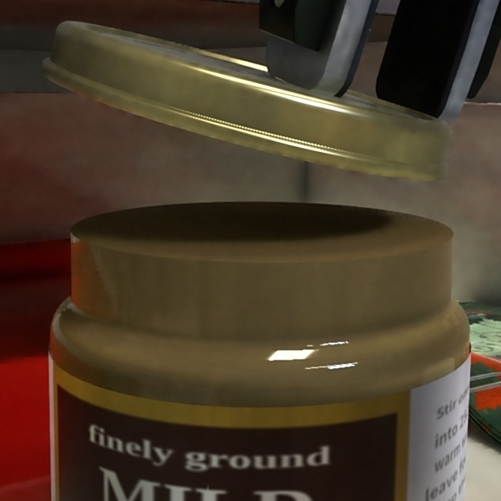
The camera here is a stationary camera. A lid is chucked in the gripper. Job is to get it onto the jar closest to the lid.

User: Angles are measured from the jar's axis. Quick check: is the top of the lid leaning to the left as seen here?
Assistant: No.

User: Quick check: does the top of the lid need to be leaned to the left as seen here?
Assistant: Yes.

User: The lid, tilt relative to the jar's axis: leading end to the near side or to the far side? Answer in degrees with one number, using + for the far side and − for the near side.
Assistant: +3

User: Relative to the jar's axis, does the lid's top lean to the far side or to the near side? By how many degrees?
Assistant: near side, 3°

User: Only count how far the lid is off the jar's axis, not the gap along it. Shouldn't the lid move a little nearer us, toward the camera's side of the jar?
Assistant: Yes
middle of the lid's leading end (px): [250, 122]
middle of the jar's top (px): [265, 225]
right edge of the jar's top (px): [451, 227]
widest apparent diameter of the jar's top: 384 px
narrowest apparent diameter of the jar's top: 61 px
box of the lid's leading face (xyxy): [40, 68, 445, 181]
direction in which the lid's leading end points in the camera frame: [-0.26, 0.95, 0.16]
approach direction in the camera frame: [-0.02, 0.99, 0.13]
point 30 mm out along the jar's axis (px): [268, 54]
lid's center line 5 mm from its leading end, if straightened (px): [250, 94]
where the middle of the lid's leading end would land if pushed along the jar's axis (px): [249, 220]
